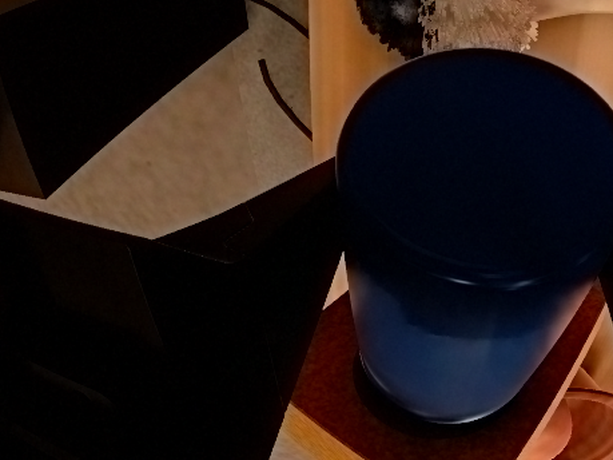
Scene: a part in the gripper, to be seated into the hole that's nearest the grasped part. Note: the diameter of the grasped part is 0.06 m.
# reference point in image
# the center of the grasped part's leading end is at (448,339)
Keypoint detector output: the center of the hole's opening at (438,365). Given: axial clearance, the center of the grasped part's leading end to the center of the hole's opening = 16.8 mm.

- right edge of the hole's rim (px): (522,368)
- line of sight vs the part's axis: 17.3 degrees
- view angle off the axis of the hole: 34.0 degrees
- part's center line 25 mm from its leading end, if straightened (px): (453,291)
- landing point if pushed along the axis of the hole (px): (446,365)
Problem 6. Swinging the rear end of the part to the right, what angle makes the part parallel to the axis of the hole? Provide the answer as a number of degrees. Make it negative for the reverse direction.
-2.2
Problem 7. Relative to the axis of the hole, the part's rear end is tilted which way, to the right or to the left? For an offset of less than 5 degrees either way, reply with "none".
none
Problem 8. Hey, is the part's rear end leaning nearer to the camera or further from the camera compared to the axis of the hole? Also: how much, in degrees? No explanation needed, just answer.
20.1 degrees nearer
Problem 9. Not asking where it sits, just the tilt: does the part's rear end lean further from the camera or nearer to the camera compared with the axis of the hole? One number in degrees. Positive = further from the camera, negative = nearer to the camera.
-20.1
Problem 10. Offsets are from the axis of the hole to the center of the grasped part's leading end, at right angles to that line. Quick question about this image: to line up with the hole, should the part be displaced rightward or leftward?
It should be displaced leftward.
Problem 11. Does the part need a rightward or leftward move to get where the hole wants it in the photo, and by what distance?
Leftward, 3 mm
